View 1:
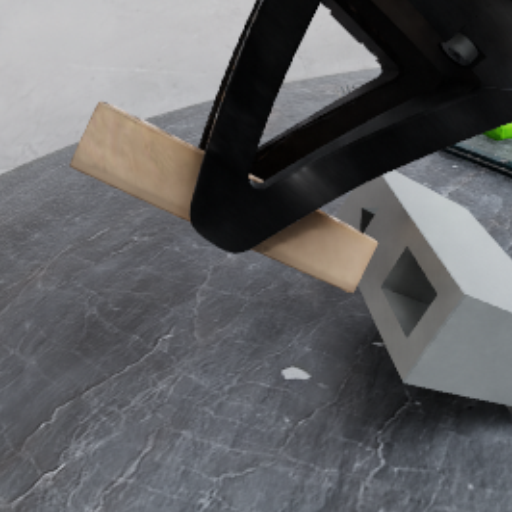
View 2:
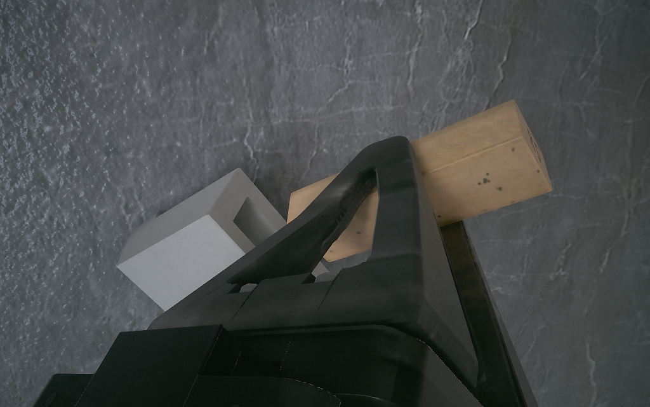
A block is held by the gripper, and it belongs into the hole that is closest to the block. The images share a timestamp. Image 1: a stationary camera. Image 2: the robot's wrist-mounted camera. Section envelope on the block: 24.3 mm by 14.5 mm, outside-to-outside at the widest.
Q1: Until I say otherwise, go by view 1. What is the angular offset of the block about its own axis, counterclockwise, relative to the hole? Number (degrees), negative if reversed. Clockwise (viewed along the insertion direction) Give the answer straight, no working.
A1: +17

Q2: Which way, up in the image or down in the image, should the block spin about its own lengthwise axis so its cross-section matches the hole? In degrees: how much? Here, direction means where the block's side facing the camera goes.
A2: 17 degrees down

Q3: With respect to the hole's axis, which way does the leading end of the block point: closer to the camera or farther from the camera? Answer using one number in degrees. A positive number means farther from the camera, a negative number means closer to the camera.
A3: -2

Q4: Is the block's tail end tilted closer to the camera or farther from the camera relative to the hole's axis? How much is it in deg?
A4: 2 degrees farther

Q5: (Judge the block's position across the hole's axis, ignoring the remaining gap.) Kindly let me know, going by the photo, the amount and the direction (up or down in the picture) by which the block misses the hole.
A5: Up, 2.9 mm

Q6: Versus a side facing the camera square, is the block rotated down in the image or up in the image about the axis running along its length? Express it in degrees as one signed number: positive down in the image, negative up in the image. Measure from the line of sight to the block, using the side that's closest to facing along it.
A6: +4

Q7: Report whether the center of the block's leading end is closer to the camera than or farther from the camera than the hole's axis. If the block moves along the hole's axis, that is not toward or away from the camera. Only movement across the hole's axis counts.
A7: Farther

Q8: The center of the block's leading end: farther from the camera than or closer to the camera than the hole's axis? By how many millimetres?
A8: 5.0 mm farther

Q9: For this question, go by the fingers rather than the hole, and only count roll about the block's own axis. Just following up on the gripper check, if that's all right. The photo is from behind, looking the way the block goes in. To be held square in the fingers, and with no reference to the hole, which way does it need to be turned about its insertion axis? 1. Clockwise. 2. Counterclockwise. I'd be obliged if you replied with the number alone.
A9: 1

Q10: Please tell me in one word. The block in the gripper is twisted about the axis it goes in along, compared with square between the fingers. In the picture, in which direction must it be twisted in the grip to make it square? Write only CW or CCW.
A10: CW

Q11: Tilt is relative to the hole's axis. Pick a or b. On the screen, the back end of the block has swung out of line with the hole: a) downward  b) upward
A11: b
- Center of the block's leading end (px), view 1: (350, 257)
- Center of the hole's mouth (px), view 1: (406, 290)
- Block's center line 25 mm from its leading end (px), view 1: (269, 218)
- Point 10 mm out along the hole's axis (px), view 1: (377, 279)
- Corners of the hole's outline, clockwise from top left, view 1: (407, 245), (438, 294), (407, 338), (380, 286)
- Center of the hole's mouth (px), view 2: (262, 233)
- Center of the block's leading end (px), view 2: (309, 228)
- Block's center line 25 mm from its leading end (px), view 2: (372, 205)
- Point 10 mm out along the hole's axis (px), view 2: (283, 223)
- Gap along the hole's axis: 17.4 mm
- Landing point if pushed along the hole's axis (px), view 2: (272, 246)
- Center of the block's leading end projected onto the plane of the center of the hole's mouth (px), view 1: (401, 276)
